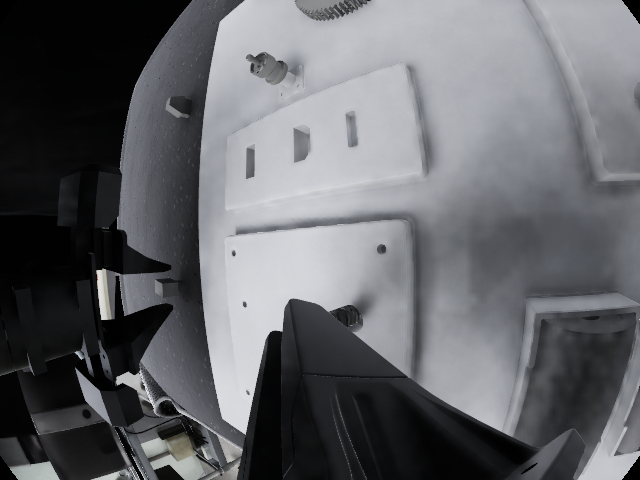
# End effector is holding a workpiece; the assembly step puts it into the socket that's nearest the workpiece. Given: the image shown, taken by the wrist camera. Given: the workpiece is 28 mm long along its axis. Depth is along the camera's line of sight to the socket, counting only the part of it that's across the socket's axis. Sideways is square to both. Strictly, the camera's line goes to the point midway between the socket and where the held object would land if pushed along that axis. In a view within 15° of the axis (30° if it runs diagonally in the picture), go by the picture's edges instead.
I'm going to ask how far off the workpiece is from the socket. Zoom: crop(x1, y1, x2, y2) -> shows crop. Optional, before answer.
crop(310, 250, 410, 350)
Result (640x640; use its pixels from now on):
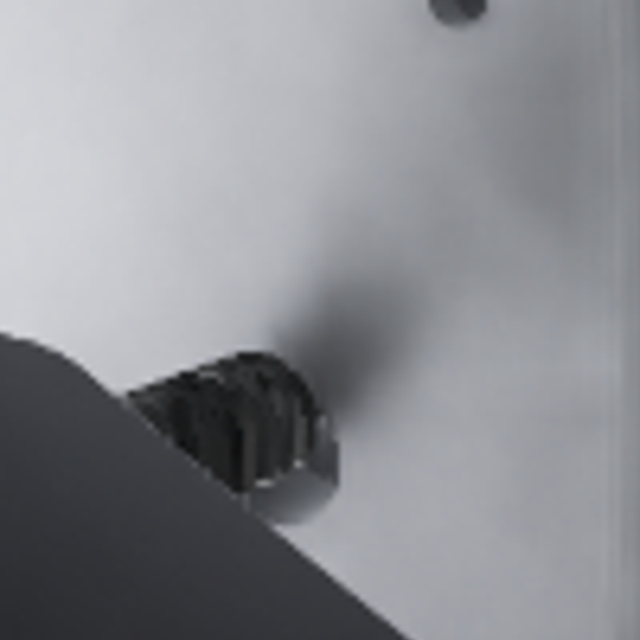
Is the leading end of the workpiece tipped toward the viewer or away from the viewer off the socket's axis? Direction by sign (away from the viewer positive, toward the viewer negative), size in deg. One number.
-2.8
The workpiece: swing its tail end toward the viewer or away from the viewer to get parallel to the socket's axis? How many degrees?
toward, 2.8°
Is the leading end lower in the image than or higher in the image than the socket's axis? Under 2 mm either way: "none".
higher
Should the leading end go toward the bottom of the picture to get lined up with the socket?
yes
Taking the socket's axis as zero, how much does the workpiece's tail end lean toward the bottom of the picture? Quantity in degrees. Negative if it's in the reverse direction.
-2.2
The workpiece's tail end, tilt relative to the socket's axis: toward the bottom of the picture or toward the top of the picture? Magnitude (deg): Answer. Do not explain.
up, 2.2°
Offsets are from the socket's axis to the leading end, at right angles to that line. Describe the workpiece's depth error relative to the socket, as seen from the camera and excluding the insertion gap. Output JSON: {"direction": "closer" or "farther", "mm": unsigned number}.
{"direction": "closer", "mm": 2.7}
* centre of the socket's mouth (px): [275, 458]
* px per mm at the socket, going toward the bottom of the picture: 15.5
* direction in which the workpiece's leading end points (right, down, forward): [0.64, 0.00, 0.77]
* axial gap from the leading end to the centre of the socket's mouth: 3.2 mm
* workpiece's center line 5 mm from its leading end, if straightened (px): [220, 434]
